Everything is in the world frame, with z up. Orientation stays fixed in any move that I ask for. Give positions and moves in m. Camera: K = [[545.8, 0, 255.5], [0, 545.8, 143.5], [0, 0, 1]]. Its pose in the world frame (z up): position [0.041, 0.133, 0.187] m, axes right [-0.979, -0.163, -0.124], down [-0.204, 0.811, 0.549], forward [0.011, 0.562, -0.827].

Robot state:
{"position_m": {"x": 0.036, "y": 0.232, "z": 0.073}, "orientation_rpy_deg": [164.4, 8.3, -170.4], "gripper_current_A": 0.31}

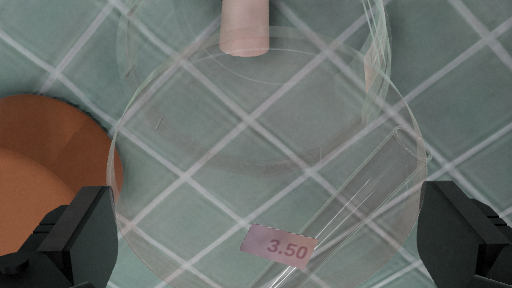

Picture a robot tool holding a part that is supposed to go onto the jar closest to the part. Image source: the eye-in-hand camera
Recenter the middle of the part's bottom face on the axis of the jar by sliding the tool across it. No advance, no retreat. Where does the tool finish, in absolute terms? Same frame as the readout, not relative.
{"x": 0.046, "y": 0.213, "z": 0.073}
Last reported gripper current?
0.31 A
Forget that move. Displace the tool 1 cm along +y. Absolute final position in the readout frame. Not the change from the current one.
{"x": 0.036, "y": 0.242, "z": 0.073}
